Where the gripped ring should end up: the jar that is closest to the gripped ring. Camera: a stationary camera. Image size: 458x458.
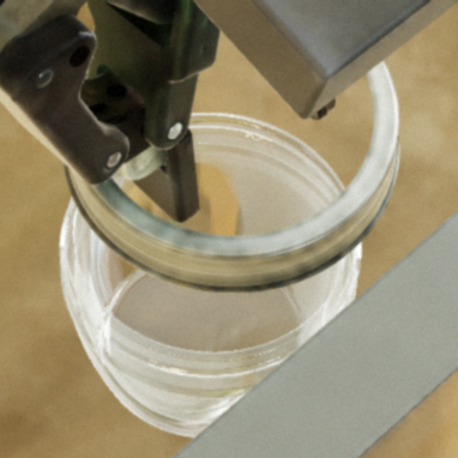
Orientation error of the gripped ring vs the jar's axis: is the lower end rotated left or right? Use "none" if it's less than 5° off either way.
none

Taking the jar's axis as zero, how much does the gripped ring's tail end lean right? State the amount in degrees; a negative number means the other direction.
-1

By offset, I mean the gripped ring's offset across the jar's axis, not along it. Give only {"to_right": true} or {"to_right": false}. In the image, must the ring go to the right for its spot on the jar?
{"to_right": false}

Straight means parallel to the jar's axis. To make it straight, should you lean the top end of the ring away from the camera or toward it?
away

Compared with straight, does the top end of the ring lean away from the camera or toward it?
toward

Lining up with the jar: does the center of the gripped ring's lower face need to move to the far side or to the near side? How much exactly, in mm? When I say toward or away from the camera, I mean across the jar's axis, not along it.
Far side, 9 mm

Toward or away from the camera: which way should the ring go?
Away from the camera
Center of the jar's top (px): [211, 232]
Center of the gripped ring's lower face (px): [231, 145]
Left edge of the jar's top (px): [63, 222]
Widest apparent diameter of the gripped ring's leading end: 338 px
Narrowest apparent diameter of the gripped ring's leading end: 288 px
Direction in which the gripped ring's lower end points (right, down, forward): [-0.04, 0.47, 0.88]
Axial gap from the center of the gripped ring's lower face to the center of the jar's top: 57 mm
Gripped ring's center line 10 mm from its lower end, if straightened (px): [232, 123]
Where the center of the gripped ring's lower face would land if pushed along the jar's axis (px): [223, 258]
